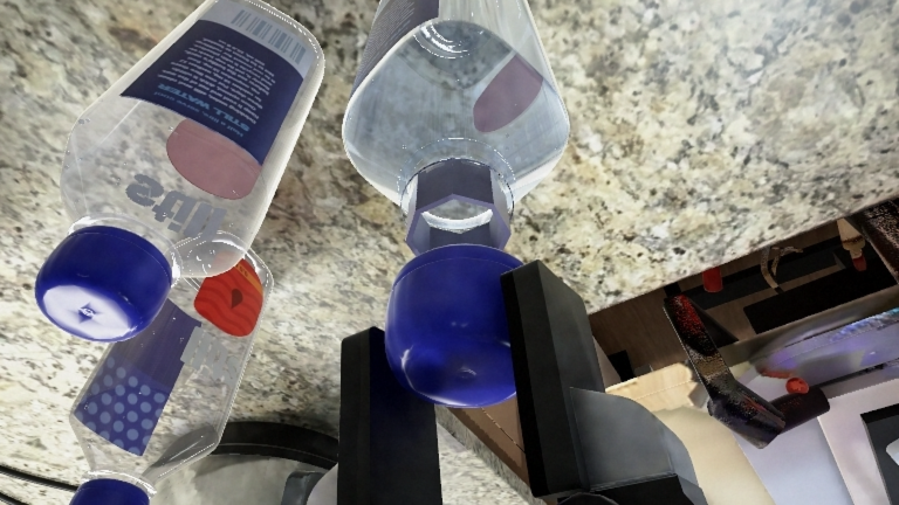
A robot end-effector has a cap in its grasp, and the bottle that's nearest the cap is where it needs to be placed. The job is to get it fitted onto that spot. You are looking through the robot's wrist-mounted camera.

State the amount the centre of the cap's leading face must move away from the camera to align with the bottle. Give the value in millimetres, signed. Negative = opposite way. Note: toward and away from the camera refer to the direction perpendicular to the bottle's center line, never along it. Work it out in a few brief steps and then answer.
Leading end at (465, 292), bottle at (457, 237)
Gap along the axis ≈ 24.4 mm
Pushed straight on, it lands at (463, 222)
Its miss has a component of 15.1 px nearer to the camera
Scale that way ≈ 3.18 px/mm
Offset = 15.1 / 3.18 = 4.7 mm
Answer: 4.7
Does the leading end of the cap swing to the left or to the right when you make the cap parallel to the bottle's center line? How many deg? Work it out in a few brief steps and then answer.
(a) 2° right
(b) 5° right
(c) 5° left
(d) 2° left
Leading end at (465, 292)
20 mm back along its center line: (464, 374)
If it were straight, that would be at (468, 367)
The difference has a component of 3.6 px to the left
At about 5.38 px/mm, that's 3.6 / 5.38 = 0.7 mm
Its rear end leans asin(0.7 / 20) = 2° that way, so its leading end points to the right
Answer: d
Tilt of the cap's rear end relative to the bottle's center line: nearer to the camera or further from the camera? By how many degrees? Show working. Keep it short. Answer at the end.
If it were straight, the cap would be seen about 44° from end-on
It's seen about 50° from end-on
Its rear end leans 50 - 44 = 6° further from the camera, so its leading end points nearer to the camera
Answer: 6° further
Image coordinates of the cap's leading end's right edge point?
(539, 292)
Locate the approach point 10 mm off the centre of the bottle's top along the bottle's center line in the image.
(458, 264)
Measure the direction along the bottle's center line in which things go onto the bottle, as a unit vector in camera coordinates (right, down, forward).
[0.00, -0.64, 0.76]
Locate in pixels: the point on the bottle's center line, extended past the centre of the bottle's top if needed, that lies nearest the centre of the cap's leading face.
(459, 307)
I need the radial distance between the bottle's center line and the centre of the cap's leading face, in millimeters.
5.0
